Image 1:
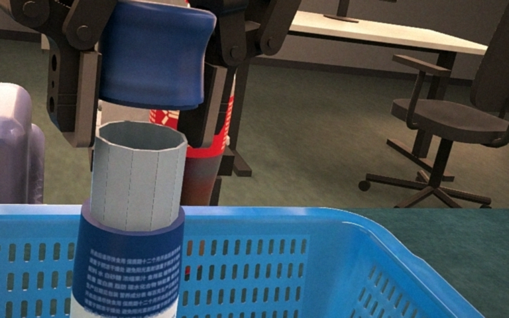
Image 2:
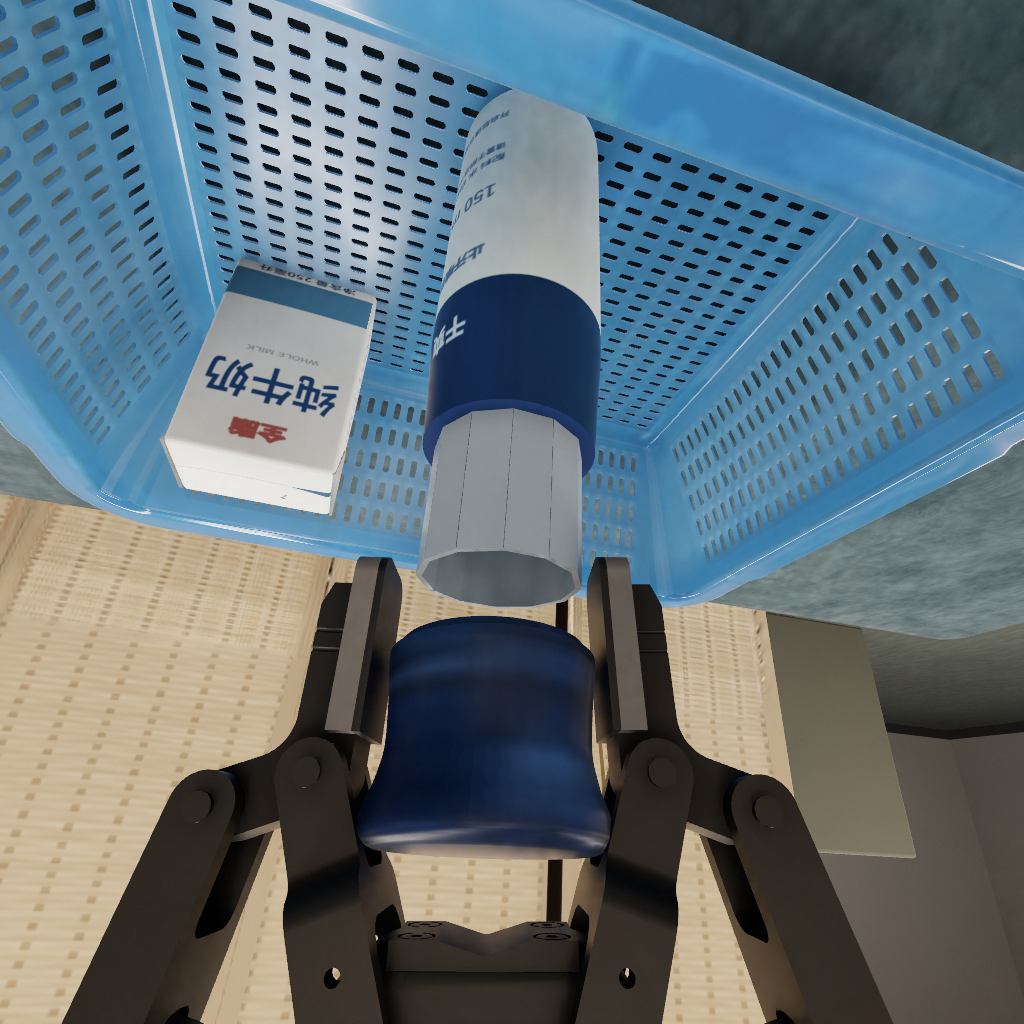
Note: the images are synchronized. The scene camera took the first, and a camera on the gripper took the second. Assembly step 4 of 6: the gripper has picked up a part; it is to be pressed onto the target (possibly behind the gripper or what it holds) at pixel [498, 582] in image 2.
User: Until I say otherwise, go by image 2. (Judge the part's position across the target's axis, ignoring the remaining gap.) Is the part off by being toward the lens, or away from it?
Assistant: Away from the lens, 2.7 mm.
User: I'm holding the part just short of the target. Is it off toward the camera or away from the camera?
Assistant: It's off away from the camera.
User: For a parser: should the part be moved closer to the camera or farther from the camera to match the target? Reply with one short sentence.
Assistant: It should be moved closer to the camera.
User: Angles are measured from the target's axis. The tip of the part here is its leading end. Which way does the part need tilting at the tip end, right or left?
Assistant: Right
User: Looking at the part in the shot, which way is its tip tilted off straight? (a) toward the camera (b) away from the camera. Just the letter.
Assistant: b
